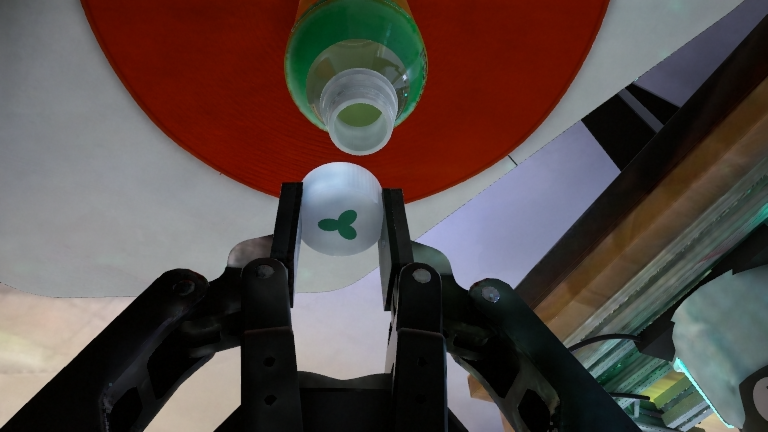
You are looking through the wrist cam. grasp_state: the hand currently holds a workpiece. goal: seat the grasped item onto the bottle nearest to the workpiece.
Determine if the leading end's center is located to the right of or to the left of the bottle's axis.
left
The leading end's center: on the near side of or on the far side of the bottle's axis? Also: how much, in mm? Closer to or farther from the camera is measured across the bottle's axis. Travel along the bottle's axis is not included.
far side, 12.0 mm
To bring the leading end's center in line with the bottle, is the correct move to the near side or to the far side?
near side
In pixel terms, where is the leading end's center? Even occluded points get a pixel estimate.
(340, 196)
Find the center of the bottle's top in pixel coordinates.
(360, 127)
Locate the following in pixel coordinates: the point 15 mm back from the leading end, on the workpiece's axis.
(340, 222)
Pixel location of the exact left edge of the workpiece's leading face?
(297, 198)
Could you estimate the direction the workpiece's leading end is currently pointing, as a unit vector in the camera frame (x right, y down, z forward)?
[-0.07, -0.61, 0.79]
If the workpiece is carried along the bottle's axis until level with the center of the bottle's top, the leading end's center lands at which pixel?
(340, 154)
